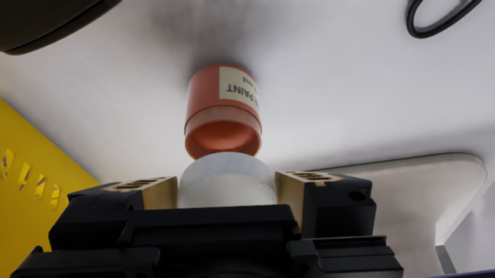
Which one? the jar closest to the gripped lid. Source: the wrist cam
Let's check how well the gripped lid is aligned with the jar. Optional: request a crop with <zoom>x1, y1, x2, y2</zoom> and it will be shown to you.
<zoom>190, 70, 340, 220</zoom>
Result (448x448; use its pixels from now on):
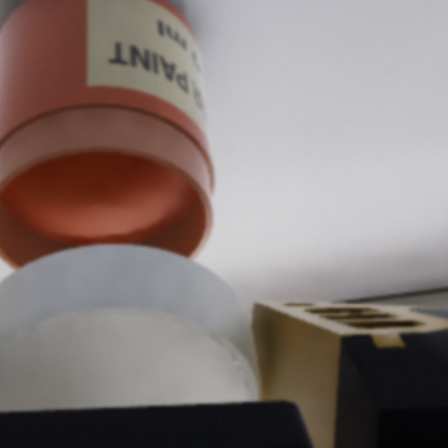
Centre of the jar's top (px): (99, 226)
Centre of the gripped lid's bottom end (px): (111, 348)
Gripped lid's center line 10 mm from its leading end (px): (112, 388)
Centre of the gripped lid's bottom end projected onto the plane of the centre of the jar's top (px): (109, 227)
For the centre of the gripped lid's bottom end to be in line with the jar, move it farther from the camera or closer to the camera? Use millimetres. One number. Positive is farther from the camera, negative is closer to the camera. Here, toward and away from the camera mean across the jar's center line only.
-0.4
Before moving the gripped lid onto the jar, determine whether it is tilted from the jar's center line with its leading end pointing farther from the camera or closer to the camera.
Farther
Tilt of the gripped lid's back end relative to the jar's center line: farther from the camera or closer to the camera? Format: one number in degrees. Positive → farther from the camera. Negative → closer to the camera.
-10
